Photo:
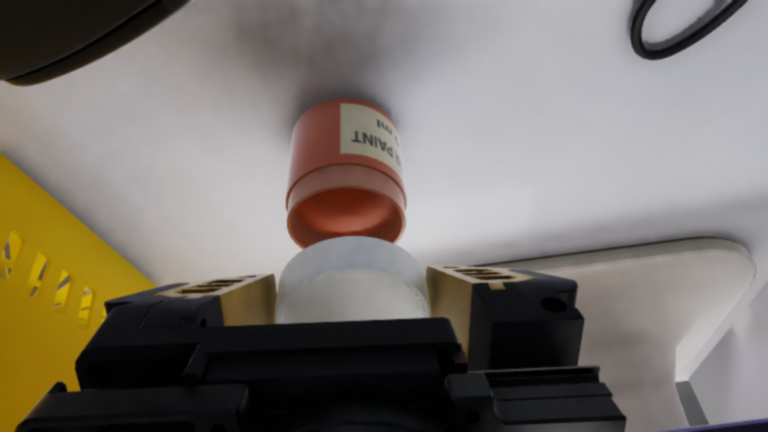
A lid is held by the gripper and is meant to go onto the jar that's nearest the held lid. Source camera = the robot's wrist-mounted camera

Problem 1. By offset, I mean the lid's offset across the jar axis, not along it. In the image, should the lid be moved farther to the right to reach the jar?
No
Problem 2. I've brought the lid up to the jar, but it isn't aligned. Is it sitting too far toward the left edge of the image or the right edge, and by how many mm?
The right edge, 2.1 mm
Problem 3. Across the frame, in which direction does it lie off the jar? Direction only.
right
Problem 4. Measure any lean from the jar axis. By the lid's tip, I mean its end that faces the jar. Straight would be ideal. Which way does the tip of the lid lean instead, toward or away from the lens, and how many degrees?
Away from the lens, 10°
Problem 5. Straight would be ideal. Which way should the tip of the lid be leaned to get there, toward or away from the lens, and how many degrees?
Toward the lens, 10°
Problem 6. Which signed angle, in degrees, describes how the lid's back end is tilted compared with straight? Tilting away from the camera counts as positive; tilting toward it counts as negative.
-10°
